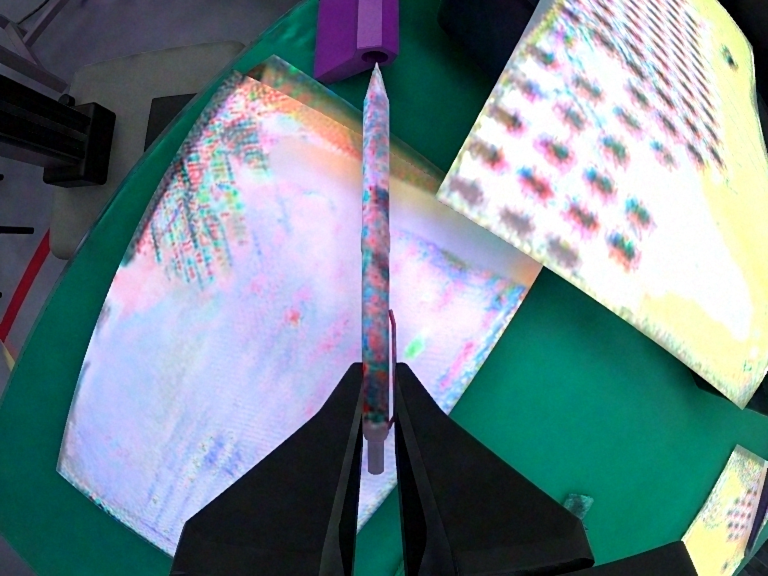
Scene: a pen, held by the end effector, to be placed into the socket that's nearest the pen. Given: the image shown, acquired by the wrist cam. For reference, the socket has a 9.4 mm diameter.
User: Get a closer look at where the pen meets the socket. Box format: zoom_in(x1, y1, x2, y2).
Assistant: zoom_in(300, 20, 440, 160)
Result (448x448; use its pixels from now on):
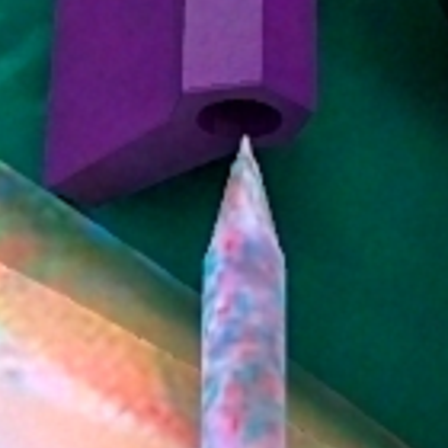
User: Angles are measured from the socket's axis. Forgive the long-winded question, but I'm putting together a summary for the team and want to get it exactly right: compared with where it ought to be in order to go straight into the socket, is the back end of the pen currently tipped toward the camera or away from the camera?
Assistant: Toward
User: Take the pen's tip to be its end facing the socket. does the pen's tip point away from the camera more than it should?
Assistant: yes
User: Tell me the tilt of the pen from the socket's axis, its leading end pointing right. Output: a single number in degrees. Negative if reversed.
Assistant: -1
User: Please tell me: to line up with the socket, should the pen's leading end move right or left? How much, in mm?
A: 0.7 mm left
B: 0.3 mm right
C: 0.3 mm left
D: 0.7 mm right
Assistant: A
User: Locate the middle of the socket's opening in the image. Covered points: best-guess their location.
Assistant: [239, 119]
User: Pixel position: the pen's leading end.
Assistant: [245, 137]
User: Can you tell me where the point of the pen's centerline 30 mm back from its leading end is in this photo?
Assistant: [244, 382]
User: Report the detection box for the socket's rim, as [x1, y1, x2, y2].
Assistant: [195, 99, 282, 138]
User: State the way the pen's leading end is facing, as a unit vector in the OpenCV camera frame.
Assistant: [0.00, -1.00, 0.03]
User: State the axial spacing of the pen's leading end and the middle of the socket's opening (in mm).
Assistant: 2.6 mm
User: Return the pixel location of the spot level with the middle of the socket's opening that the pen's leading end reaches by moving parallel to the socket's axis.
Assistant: [245, 118]
